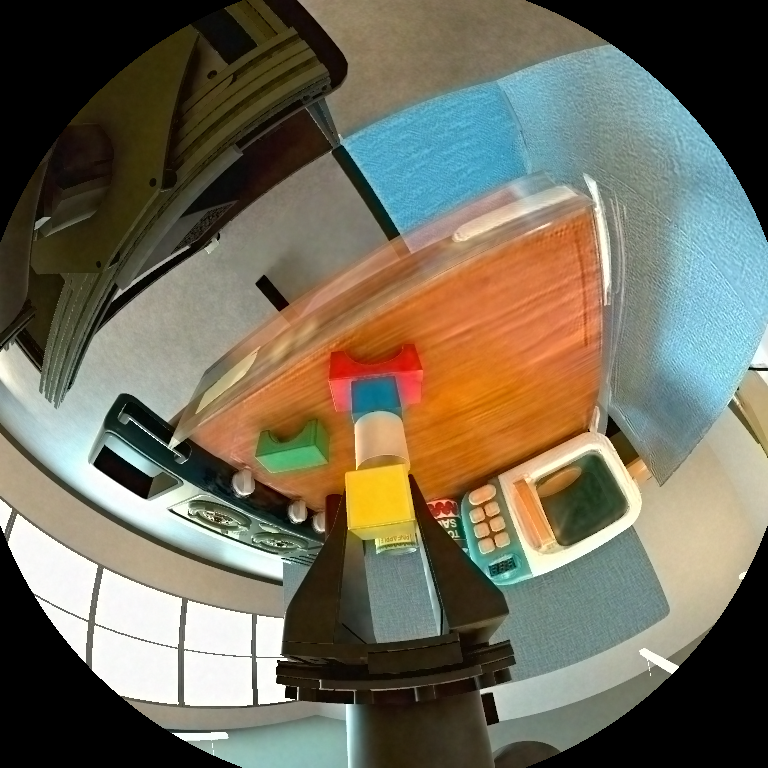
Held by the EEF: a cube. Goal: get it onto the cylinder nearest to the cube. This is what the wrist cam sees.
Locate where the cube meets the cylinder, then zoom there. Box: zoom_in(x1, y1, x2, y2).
zoom_in(310, 440, 450, 580)
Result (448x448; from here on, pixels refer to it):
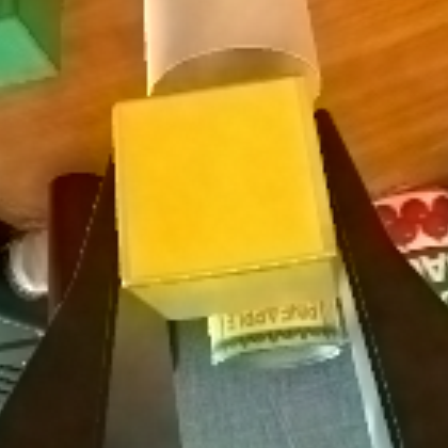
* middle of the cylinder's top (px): [235, 96]
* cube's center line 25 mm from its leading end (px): [242, 273]
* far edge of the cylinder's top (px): [239, 137]
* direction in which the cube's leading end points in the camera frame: [-0.12, -0.74, 0.66]
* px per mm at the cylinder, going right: 6.1
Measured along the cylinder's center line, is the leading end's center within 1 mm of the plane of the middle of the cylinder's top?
no
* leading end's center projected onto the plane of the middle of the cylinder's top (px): [219, 90]
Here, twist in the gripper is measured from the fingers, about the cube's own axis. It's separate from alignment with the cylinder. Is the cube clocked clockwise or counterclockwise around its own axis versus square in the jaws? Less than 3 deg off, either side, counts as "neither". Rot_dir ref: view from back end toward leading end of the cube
neither
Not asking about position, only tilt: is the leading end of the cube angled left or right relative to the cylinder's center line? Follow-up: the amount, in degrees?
left, 1 deg
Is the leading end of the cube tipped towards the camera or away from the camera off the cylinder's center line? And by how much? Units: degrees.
towards, 7 deg
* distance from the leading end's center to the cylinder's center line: 3.5 mm
